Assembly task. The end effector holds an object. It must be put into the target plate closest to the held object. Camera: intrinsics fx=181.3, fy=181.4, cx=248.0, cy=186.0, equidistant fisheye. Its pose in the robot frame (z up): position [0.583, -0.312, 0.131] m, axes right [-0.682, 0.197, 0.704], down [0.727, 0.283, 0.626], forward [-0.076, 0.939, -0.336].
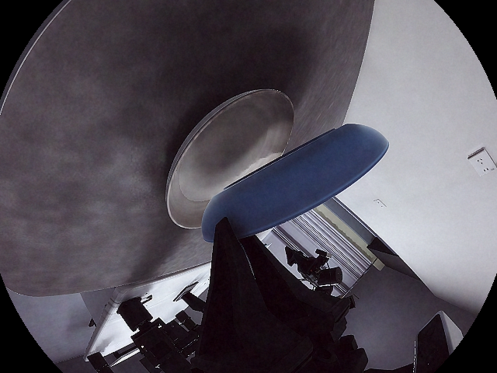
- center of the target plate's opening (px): [242, 168]
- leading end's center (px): [278, 158]
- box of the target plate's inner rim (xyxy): [169, 92, 292, 227]
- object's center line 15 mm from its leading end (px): [285, 171]
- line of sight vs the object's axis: 90°
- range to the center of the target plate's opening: 21.8 cm
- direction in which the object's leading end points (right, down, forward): [-0.48, -0.87, -0.05]
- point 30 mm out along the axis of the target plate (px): [260, 184]
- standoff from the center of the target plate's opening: 36.1 mm
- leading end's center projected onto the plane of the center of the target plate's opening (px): [252, 138]
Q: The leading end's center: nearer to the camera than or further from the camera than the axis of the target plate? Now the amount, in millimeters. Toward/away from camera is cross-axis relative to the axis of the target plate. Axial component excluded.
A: Hard to tell from this view: somewhere between 32.0 mm nearer and 20.0 mm nearer. A closer look or another angle would help.
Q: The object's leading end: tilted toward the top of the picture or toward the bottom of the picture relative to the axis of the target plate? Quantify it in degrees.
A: 22° up
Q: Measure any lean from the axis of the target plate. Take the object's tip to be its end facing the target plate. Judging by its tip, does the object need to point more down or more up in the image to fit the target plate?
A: down
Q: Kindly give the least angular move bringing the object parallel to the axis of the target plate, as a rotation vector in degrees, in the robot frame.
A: [23, -18, 0]
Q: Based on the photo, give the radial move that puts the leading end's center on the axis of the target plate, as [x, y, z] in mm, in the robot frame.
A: [27.0, 33.6, 0.0]
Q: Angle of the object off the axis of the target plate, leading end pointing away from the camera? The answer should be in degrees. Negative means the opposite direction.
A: -20
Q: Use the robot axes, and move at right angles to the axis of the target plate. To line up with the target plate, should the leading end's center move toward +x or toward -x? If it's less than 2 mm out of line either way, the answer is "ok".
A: +x
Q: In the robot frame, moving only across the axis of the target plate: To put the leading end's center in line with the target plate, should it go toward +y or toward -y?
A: +y
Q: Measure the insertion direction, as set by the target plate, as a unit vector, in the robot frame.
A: [0.00, 0.00, -1.00]
